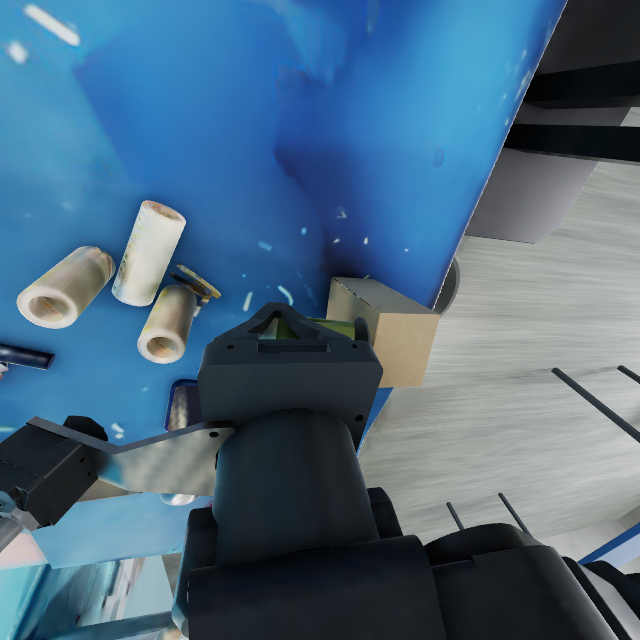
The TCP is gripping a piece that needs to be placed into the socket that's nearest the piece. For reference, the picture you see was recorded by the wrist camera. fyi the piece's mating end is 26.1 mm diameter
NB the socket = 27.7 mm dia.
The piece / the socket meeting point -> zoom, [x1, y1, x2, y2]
[210, 260, 380, 430]
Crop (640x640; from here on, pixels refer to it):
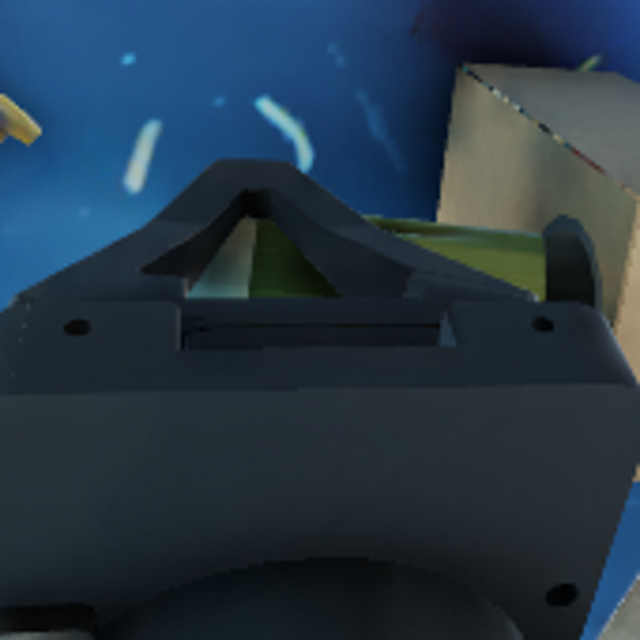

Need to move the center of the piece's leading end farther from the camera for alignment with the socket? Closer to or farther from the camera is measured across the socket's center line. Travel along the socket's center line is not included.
no

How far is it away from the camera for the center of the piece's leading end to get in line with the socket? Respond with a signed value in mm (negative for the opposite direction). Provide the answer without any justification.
-6.9

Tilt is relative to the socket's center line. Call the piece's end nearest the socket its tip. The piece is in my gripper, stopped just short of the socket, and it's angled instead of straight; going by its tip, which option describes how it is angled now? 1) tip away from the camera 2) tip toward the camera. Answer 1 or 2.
2

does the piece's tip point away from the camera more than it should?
no

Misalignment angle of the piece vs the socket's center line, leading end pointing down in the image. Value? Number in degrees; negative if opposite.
+6

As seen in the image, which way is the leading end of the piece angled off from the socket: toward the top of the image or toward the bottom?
bottom

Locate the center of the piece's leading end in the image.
(531, 303)

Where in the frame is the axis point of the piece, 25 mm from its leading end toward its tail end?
(394, 290)

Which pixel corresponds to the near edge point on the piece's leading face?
(544, 302)

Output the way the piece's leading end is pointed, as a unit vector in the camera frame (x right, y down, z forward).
[0.99, 0.10, 0.05]

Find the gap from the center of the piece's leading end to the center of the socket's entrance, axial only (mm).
3.1

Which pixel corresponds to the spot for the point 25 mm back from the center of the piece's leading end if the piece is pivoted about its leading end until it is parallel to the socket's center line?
(399, 303)

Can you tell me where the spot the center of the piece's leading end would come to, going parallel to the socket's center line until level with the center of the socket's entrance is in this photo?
(547, 303)
